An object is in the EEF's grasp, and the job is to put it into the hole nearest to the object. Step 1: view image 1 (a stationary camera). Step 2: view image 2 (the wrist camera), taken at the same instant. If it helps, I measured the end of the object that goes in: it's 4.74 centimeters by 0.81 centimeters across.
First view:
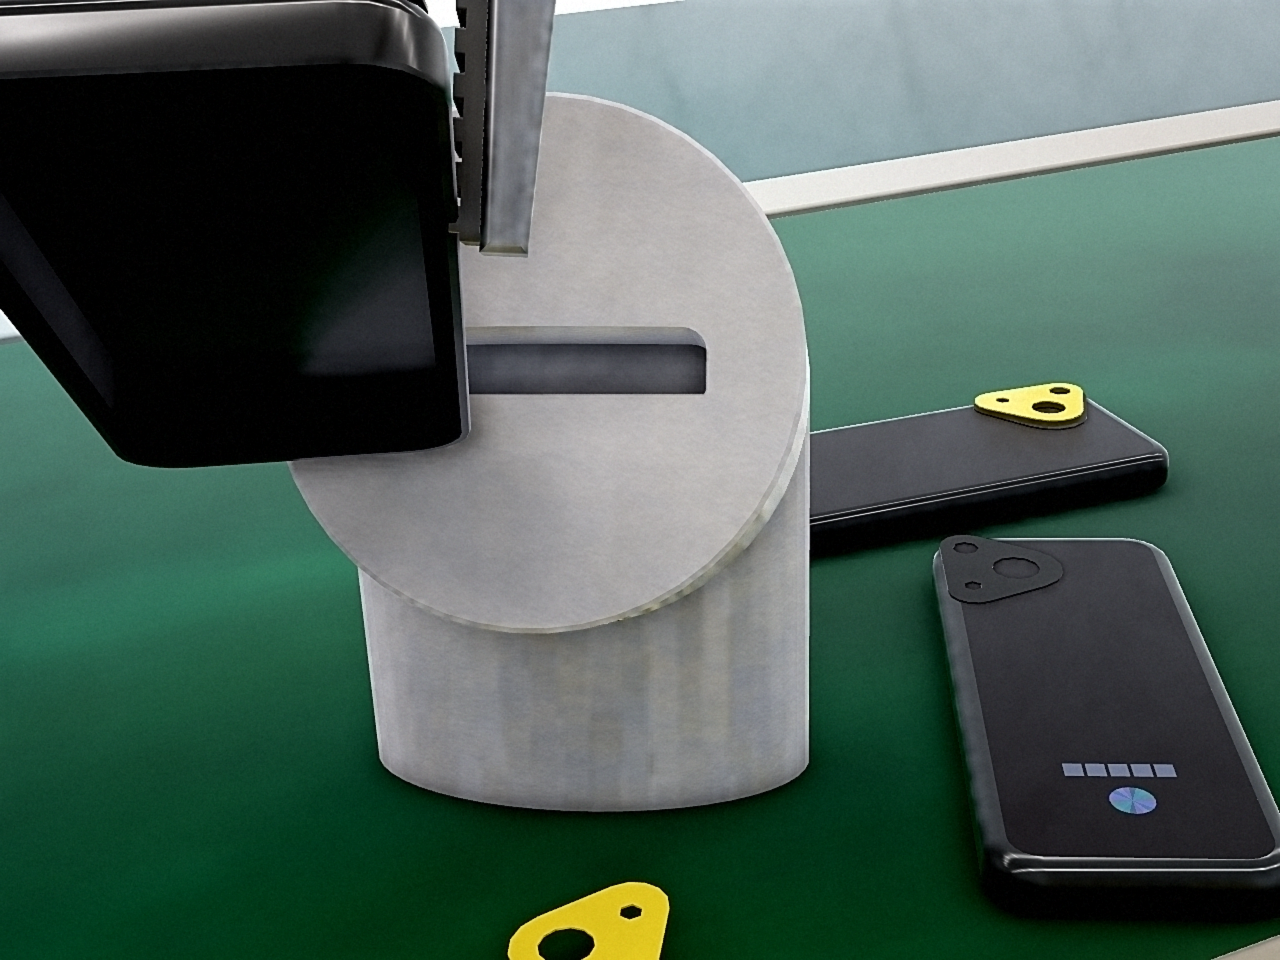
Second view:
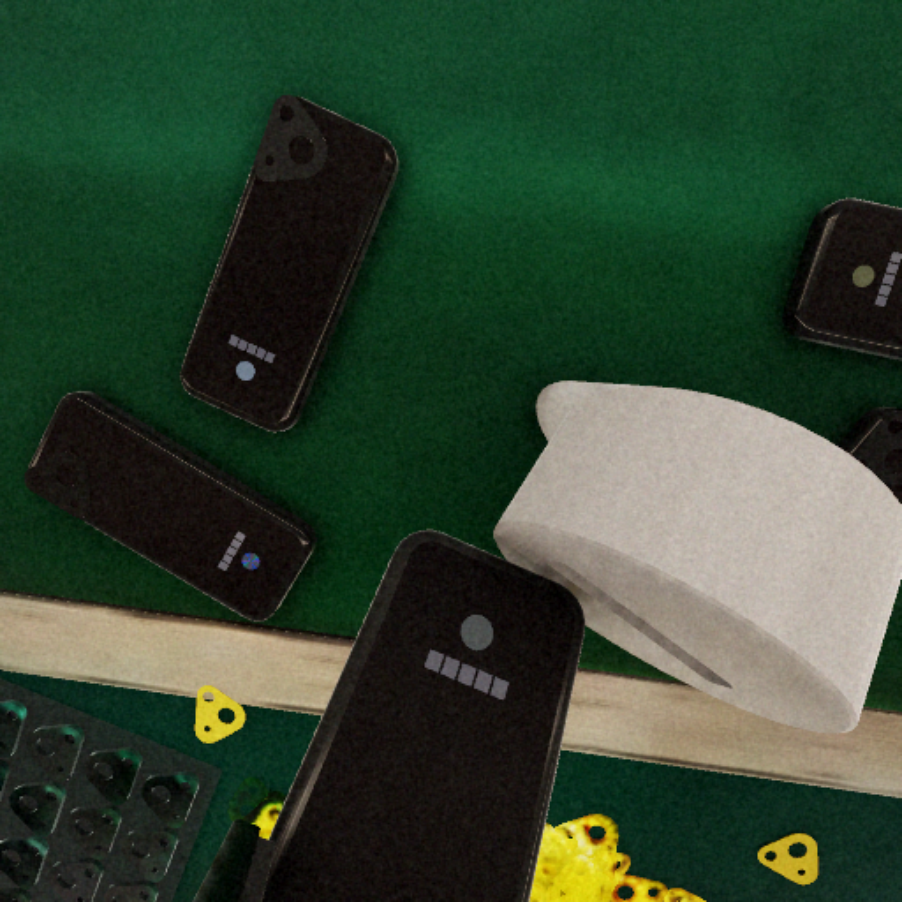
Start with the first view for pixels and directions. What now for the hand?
Swing the object's rear end 11° left and 12° toward the bottom of the picture, pivoting on its leading end. Twist it 6° clockwise, as seen from its rear end. Shift the object 32.1 mm right and 10.7 mm toward the top of the picture. Then guide it straight in.
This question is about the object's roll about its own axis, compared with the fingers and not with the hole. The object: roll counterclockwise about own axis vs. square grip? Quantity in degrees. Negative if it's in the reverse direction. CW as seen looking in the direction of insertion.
6
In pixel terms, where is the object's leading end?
(300, 435)
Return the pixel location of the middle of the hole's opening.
(532, 360)
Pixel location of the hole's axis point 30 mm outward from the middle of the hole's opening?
(491, 331)
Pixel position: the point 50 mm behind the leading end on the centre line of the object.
(252, 312)
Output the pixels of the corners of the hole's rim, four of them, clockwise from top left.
(363, 326), (706, 325), (706, 394), (362, 394)
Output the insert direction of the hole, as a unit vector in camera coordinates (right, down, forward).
[0.11, 0.05, 0.99]
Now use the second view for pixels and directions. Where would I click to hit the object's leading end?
(498, 559)
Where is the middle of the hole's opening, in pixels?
(638, 624)
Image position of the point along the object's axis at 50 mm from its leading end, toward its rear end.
(421, 801)
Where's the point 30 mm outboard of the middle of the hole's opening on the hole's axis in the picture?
(576, 754)
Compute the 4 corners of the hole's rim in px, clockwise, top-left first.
(543, 561), (561, 560), (740, 691), (708, 681)
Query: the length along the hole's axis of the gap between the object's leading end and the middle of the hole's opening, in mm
4.7 mm
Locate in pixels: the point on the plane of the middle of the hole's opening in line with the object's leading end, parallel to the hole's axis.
(508, 543)
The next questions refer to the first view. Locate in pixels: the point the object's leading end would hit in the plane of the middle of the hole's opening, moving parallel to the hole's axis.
(309, 437)
